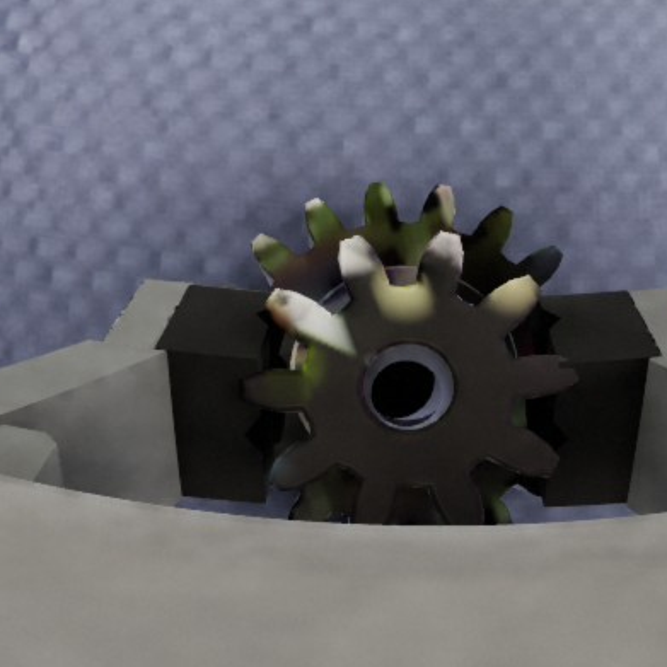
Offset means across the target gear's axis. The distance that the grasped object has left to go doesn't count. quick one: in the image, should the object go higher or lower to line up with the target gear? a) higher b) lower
a
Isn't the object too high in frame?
No
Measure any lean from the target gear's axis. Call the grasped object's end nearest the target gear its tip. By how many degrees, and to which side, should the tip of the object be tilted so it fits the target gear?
3.6° to the left
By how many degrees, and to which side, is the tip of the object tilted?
3.6° to the right
